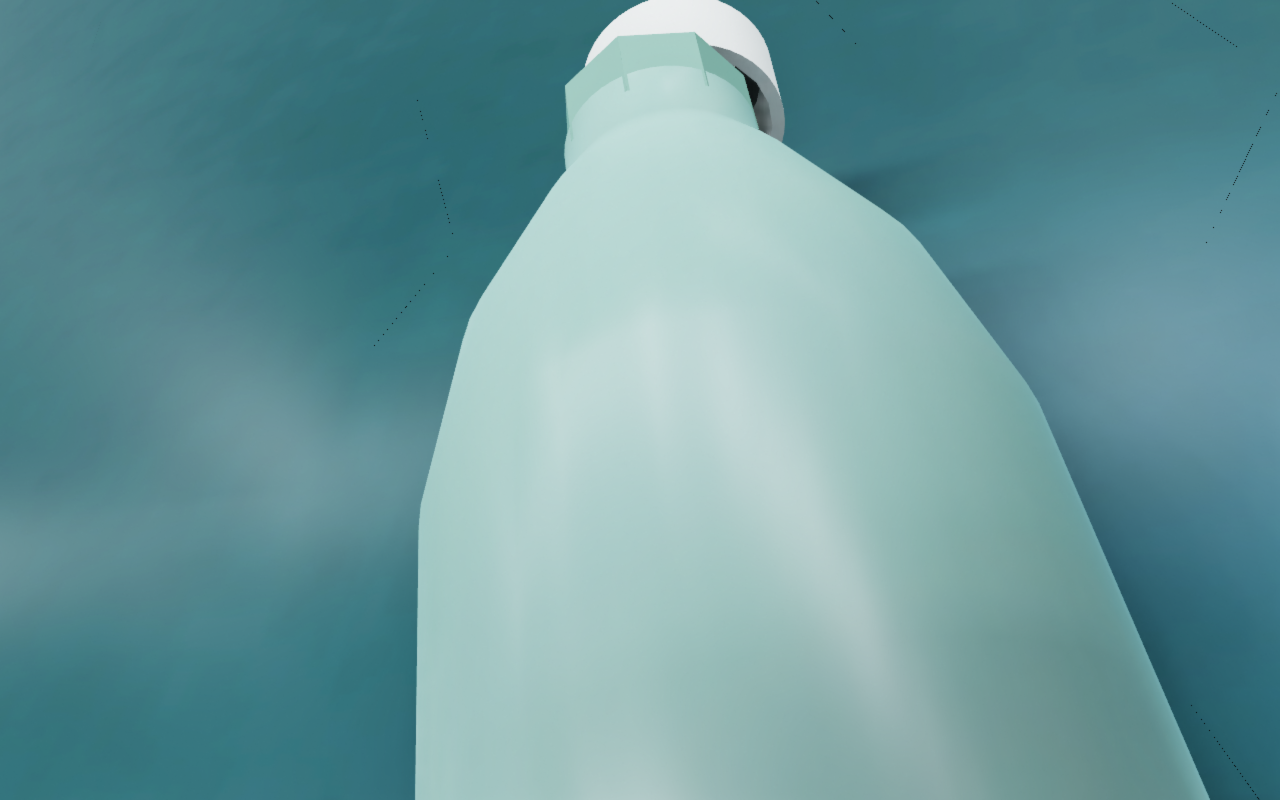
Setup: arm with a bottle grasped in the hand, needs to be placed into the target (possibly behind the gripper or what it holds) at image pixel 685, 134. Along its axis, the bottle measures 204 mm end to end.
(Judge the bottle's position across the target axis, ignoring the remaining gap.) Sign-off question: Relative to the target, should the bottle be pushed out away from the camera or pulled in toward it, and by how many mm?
Out away from the camera, 15 mm
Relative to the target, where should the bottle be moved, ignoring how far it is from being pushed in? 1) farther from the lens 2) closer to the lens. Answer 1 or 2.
1
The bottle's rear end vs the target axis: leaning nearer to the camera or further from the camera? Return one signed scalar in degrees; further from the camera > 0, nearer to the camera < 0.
4
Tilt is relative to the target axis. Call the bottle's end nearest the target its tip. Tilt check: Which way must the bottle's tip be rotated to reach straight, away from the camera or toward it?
The tip must be rotated 4° away from the camera.
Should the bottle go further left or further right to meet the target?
right
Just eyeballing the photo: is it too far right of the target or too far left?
It's too far left.
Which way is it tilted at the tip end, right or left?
left
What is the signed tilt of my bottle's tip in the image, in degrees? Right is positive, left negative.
-3°
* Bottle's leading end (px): [654, 111]
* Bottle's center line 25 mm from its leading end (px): [679, 241]
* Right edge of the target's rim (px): [772, 120]
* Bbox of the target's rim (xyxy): [598, 56, 771, 203]
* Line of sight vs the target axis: 35°
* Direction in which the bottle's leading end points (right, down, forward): [-0.11, -0.78, 0.61]
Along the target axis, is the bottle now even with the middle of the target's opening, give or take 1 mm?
No
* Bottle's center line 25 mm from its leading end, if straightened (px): [668, 233]
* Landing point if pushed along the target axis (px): [646, 50]
